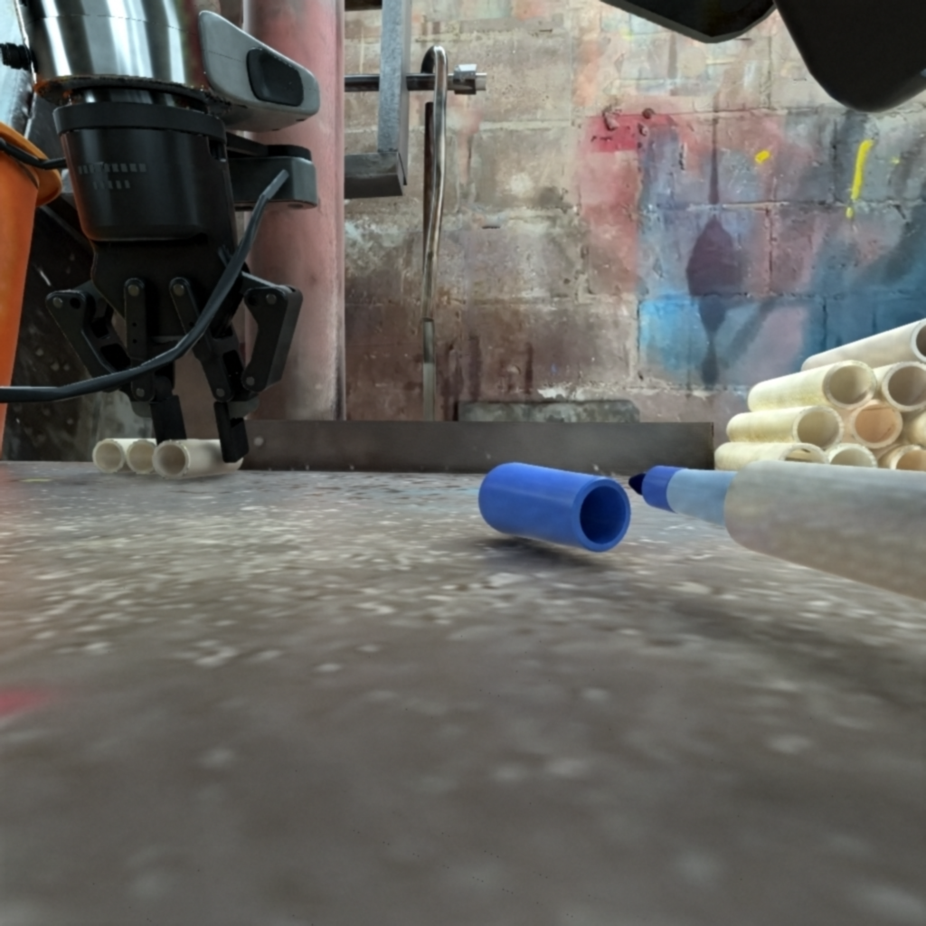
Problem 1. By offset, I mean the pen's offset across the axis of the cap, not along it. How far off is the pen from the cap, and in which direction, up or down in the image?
7.1 mm up
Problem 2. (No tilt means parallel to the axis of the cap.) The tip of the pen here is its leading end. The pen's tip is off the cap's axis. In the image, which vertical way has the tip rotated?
Up
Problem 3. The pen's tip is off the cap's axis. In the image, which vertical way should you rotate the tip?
Down
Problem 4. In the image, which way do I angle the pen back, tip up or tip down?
Tip down
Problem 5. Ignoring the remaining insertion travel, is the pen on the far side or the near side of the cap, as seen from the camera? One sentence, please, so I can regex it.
It is on the far side.
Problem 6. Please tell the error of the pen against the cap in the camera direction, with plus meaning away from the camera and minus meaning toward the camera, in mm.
+2.7 mm
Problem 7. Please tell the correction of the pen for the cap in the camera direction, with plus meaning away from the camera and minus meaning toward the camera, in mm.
-2.7 mm
